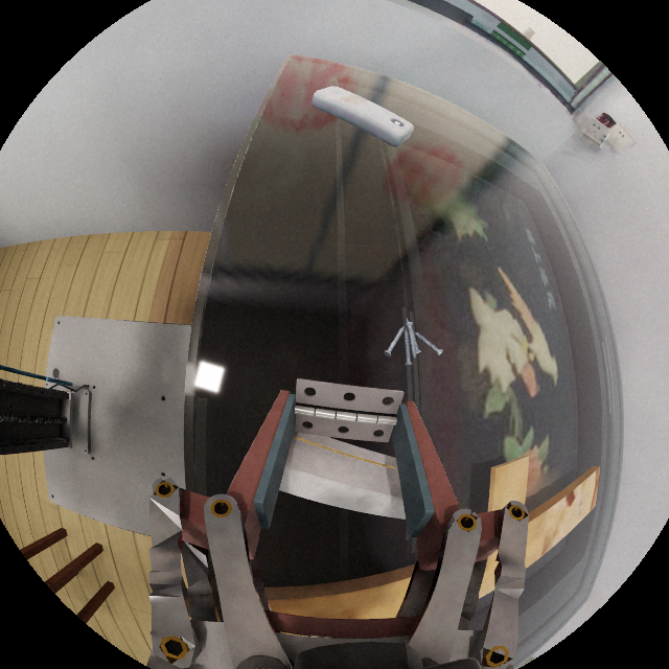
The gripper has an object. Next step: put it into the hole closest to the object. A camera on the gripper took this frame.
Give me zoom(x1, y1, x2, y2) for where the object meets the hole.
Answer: zoom(220, 340, 400, 520)
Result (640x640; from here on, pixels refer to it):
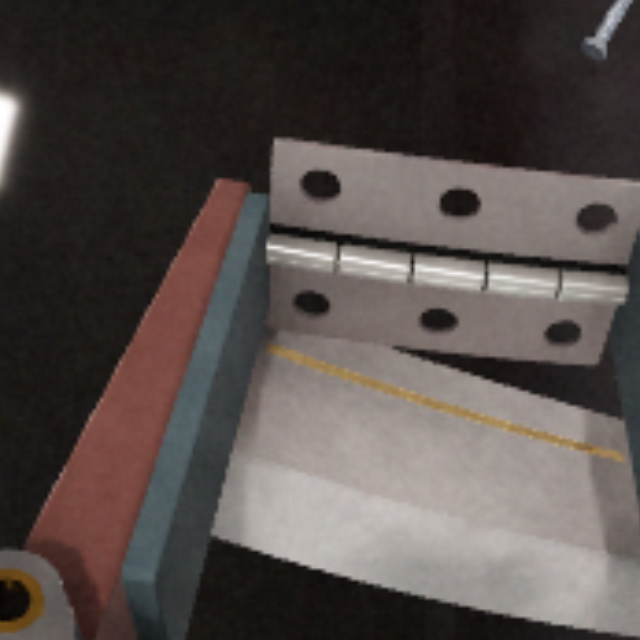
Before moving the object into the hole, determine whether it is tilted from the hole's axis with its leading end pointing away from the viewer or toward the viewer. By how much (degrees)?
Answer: 15.9° away
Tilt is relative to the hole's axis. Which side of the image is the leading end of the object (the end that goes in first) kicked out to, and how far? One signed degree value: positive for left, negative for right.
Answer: -13.0°
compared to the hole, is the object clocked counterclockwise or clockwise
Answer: clockwise
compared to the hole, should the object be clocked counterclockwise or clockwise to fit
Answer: counterclockwise
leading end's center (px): [433, 348]
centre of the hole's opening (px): [455, 410]
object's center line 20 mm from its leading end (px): [452, 244]
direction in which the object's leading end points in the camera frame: [-0.11, 0.91, 0.39]
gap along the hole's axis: 0.87 cm
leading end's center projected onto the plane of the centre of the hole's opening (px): [408, 391]
